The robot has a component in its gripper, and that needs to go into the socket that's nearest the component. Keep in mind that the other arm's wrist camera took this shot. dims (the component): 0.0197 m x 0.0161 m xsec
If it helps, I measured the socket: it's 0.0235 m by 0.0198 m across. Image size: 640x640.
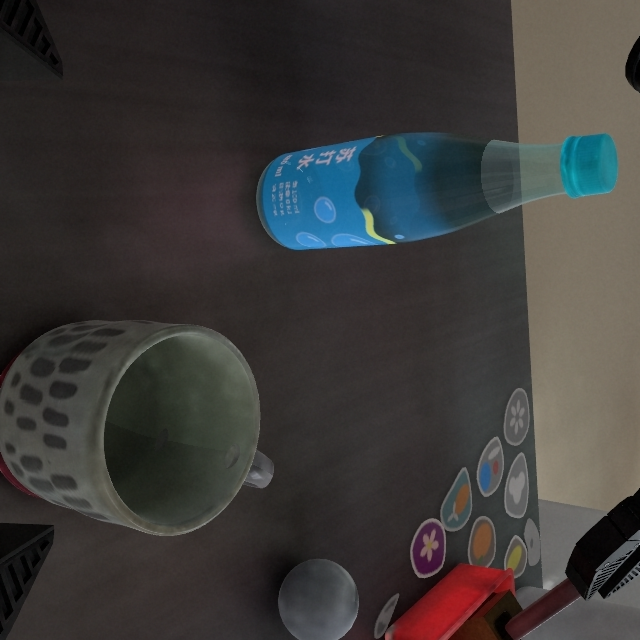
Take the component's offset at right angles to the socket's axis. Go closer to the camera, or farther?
Closer.

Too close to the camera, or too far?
Too far.

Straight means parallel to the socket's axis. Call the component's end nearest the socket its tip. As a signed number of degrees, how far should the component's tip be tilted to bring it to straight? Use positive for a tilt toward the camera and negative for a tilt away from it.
-5°

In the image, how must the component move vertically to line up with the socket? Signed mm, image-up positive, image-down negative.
+5 mm

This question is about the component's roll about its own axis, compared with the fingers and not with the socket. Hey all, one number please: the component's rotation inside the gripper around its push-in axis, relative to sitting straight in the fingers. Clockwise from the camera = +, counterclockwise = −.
-24°

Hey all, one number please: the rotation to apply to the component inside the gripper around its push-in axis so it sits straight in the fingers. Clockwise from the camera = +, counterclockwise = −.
24°

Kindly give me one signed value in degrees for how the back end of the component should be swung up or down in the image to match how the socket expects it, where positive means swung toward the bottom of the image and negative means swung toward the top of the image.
+15°

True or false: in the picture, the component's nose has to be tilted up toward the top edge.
True
